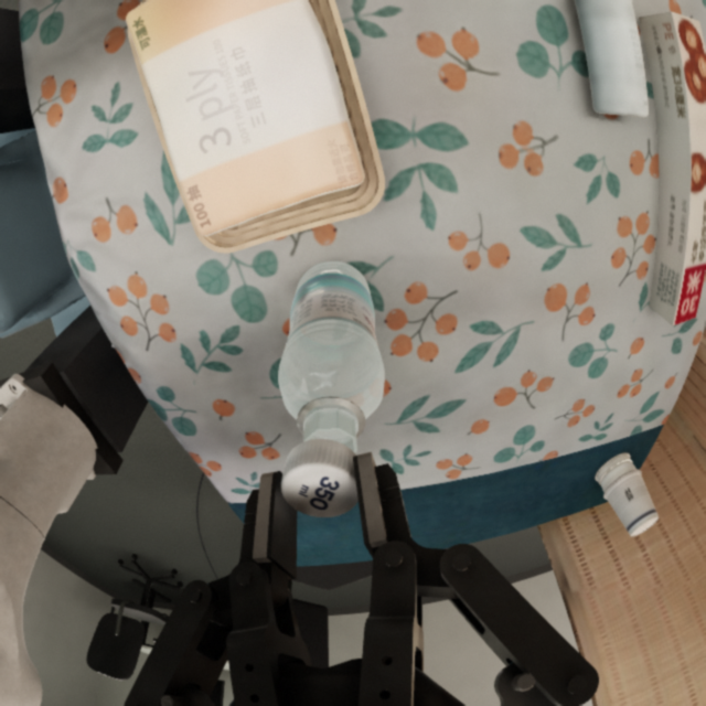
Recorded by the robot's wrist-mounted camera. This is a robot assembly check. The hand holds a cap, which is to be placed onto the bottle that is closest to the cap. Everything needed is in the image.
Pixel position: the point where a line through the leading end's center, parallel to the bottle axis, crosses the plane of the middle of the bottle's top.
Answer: [323, 436]

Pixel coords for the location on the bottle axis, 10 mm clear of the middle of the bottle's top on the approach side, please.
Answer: [330, 464]

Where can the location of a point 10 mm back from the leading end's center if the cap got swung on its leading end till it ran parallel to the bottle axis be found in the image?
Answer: [322, 488]

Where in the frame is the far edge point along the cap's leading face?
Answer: [322, 492]

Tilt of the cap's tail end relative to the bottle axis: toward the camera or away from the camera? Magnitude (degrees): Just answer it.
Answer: Toward, 10°

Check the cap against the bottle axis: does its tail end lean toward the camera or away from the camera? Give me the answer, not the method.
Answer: Toward

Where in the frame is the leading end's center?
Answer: [323, 467]

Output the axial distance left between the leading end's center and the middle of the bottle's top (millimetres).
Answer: 17.0 mm

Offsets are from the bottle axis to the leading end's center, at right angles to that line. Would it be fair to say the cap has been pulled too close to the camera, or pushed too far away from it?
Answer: pulled

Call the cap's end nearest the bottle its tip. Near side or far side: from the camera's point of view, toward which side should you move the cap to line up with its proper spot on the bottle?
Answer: Far side

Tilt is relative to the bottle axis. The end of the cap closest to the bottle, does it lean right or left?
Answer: It leans right.

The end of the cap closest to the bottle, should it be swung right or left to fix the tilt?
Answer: It should be swung left.

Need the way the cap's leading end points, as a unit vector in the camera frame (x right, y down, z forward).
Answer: [0.01, -0.41, 0.91]
